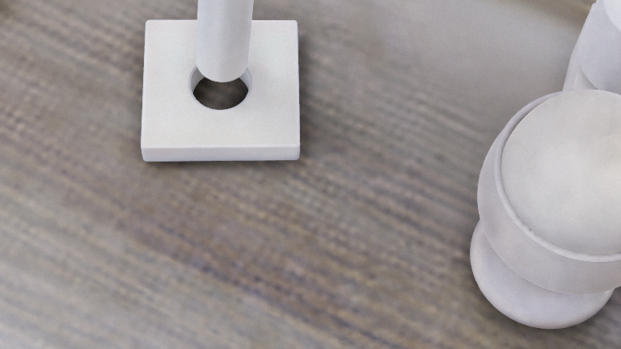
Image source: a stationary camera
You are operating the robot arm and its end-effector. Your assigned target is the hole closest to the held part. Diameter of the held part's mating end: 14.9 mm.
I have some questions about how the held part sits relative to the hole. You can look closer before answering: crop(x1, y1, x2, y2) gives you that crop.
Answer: crop(130, 0, 310, 180)
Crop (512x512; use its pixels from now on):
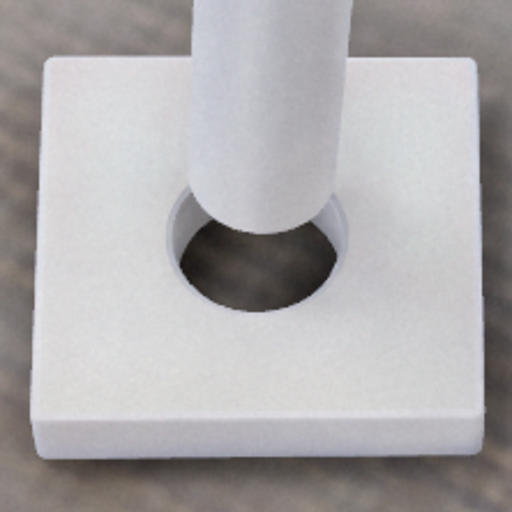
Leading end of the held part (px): [262, 173]
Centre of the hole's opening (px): [257, 236]
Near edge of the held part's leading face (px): [265, 235]
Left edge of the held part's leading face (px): [188, 175]
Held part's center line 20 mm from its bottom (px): [266, 54]
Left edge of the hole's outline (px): [172, 240]
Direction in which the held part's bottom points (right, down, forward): [-0.08, 0.50, 0.86]
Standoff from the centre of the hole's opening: 9.1 mm
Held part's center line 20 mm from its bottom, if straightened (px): [257, 68]
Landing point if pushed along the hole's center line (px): [264, 218]

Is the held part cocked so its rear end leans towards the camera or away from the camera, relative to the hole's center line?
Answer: Away

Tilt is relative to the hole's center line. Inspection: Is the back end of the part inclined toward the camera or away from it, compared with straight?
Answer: The back end is inclined 4° away from the camera.

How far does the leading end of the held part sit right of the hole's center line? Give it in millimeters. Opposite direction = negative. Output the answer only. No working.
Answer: 0.8

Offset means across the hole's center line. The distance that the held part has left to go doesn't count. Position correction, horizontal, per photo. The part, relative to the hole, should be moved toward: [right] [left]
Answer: Left

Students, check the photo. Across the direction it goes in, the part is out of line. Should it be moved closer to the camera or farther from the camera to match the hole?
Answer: Closer

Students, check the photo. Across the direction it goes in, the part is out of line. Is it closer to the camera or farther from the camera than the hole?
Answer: Farther
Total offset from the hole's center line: 2.2 mm
